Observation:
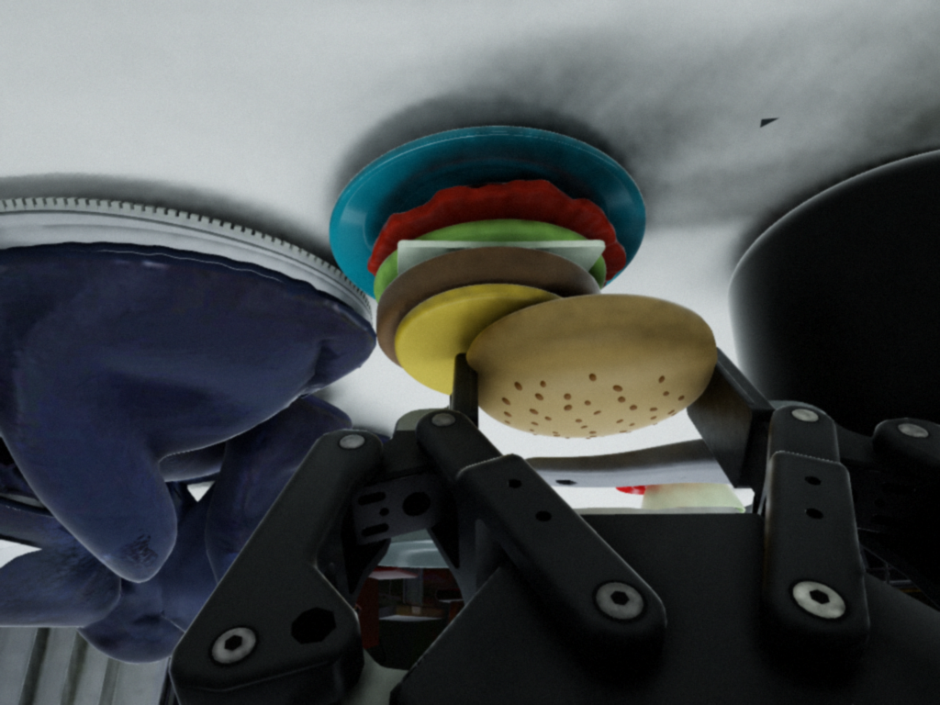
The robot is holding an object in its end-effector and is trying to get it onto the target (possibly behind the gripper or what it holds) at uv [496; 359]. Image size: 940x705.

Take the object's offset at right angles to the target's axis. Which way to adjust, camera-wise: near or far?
Far.

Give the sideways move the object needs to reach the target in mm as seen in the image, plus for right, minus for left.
-25 mm

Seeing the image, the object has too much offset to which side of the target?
The right

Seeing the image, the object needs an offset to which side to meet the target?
The left
